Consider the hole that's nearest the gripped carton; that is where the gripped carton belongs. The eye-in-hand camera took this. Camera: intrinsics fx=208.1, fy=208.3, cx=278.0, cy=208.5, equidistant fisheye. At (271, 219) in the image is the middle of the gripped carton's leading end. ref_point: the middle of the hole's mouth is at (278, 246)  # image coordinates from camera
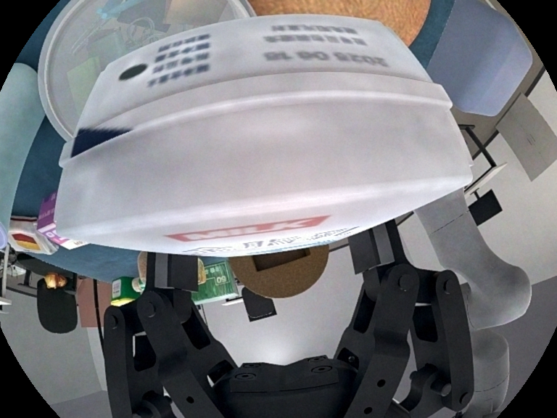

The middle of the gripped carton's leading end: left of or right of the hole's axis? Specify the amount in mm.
3.7 mm left
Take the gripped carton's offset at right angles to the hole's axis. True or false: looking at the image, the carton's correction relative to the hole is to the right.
True
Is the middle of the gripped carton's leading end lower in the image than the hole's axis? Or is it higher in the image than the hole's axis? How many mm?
17.8 mm lower
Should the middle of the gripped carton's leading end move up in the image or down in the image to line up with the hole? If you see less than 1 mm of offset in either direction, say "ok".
Up
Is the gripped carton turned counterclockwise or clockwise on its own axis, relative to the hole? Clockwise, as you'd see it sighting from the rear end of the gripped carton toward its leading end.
Clockwise
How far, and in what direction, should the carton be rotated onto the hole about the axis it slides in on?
11 degrees counterclockwise
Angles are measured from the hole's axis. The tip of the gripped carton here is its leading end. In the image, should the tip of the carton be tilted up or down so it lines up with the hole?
down
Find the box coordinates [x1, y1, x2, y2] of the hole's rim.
[245, 221, 311, 272]
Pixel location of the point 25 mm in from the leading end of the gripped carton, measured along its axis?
(268, 210)
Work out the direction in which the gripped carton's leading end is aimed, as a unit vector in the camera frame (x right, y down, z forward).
[0.02, 0.23, 0.97]
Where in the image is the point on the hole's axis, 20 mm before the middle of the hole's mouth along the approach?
(278, 241)
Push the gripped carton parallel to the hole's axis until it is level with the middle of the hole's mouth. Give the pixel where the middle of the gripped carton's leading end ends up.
(275, 260)
